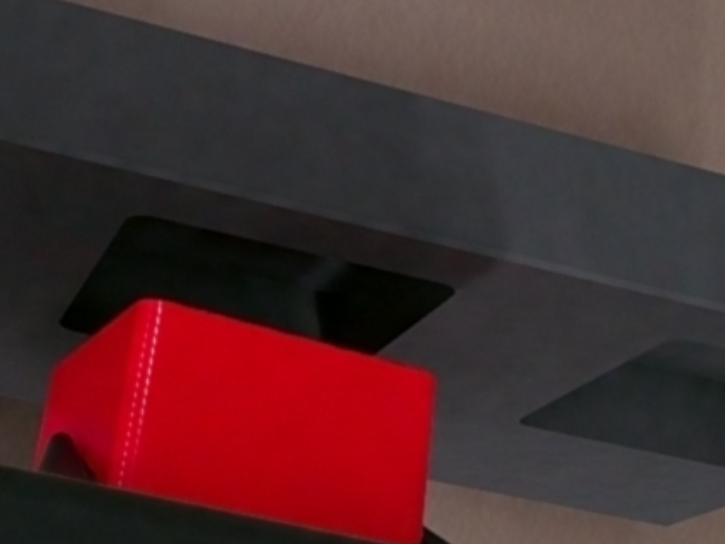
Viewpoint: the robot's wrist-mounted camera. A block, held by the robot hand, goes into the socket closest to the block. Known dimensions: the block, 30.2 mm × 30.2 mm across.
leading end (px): (234, 371)
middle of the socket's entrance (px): (244, 309)
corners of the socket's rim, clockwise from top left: (130, 211), (463, 288), (333, 385), (55, 327)
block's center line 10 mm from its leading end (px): (220, 469)
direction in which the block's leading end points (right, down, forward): [0.14, -0.91, 0.39]
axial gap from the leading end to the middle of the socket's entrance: 7 mm
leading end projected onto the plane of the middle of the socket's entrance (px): (241, 308)

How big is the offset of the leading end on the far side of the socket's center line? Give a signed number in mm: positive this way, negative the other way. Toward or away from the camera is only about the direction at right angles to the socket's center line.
0

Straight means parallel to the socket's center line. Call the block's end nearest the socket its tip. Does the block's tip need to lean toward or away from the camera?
It needs to lean away from the camera.

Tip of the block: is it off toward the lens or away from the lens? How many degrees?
Toward the lens, 3°

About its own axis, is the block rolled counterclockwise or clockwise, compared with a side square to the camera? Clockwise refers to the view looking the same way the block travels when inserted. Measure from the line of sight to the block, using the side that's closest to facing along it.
clockwise

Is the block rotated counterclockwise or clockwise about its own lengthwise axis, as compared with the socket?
clockwise

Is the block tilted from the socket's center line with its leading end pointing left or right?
right

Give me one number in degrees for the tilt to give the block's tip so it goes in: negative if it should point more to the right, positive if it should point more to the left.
+2°
